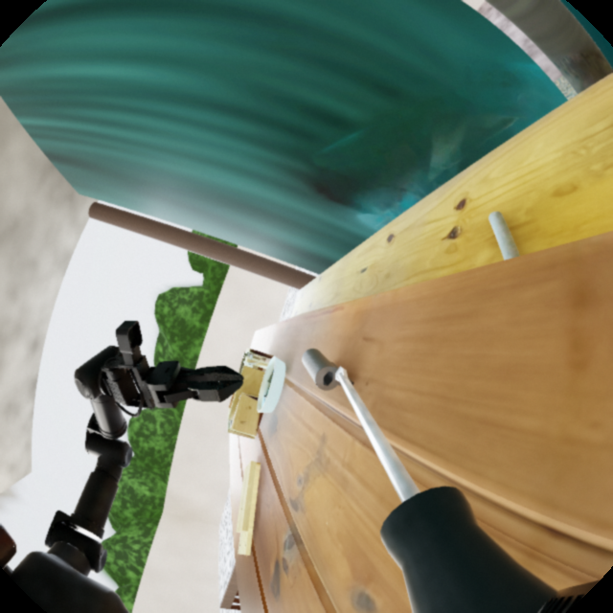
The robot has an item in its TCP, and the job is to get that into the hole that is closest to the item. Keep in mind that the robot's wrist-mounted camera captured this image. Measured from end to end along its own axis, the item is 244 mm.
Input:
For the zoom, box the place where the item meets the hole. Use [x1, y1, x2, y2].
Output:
[280, 330, 380, 430]
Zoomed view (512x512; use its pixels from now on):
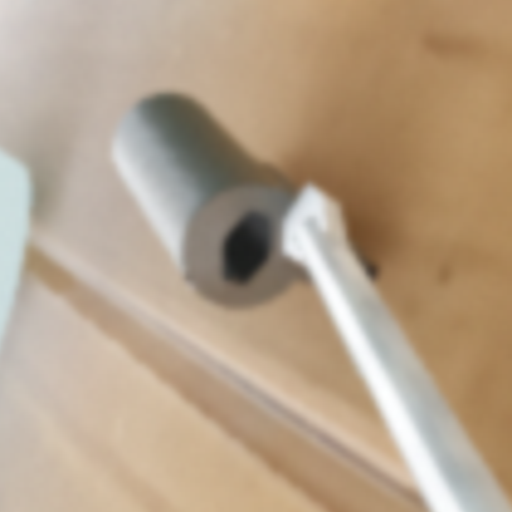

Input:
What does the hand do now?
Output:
Swing the item's back end 8.7° to the right and 2.9° toward the bottom of the picture, pivoting on its leading end. Move the item 7.6 mm to the left and 6.1 mm toward the bottom of the picture. Then slide it straight in.
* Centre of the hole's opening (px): (246, 248)
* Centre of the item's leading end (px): (298, 205)
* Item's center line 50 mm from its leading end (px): (365, 324)
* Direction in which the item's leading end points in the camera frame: [-0.04, -0.04, 1.00]
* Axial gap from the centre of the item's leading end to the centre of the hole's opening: 0.3 mm
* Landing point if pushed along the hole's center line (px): (297, 204)
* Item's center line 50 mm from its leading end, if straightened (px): (428, 339)
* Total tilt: 9.2°
